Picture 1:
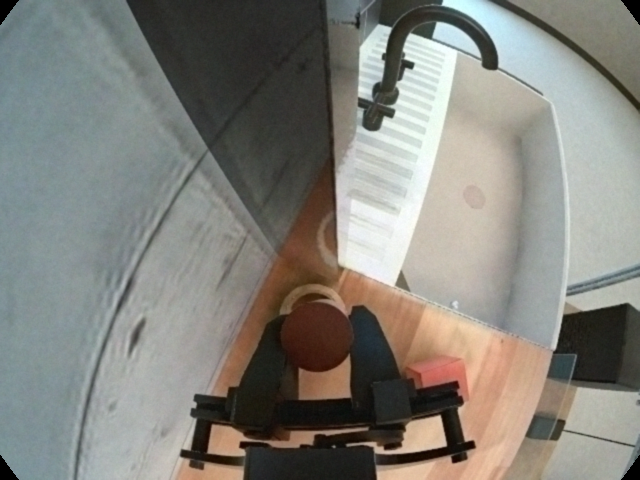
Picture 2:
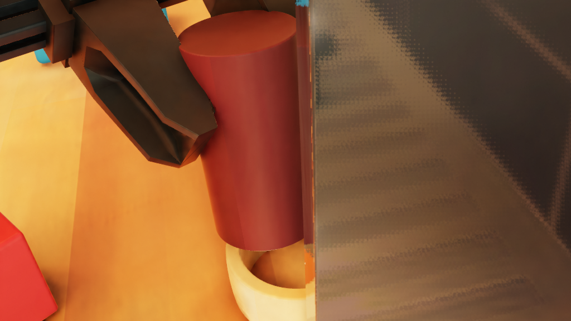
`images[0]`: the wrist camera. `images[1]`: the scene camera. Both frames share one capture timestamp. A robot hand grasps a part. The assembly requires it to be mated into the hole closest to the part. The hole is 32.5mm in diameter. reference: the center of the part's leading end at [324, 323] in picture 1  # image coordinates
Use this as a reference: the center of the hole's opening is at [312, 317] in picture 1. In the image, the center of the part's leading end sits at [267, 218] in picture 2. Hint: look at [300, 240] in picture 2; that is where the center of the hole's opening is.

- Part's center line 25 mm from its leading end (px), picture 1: [321, 328]
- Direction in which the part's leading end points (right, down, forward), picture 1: [0.07, 0.20, 0.98]
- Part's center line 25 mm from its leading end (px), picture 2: [254, 133]
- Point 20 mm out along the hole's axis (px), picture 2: [293, 183]
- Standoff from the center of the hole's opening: 9.6 mm
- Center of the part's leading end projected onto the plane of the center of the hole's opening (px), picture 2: [272, 244]
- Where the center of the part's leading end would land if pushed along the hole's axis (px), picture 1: [324, 323]
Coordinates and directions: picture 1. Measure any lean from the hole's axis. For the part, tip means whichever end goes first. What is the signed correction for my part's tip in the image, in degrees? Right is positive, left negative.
-3°
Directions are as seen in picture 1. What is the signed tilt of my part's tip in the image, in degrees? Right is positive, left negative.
3°
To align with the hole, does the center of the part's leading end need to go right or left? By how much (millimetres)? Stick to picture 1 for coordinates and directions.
6.8 mm left
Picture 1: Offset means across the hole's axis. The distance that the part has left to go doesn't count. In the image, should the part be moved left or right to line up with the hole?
Left
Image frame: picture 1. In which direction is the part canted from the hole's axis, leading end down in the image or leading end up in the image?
Up
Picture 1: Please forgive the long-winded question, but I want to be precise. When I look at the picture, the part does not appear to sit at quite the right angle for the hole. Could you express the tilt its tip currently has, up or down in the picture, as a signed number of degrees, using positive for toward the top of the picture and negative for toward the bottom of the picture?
+6°
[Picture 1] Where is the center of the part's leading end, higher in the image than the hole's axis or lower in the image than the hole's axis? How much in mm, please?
3.6 mm lower
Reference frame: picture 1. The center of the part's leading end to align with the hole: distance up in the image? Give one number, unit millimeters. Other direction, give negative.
3.6
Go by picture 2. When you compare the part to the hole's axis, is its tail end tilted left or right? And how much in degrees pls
0 deg
